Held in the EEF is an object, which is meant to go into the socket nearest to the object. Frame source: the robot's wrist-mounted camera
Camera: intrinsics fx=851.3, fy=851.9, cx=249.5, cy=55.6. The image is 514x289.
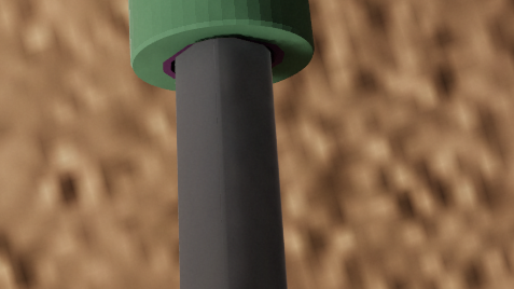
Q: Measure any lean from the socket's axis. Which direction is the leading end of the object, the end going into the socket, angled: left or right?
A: right
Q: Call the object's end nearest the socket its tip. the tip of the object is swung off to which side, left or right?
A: right
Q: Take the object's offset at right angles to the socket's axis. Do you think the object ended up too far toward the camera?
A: Yes
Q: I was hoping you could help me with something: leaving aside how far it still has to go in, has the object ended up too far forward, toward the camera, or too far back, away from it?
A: forward
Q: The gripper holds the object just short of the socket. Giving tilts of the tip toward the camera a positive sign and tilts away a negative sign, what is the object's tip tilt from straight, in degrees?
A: -3°
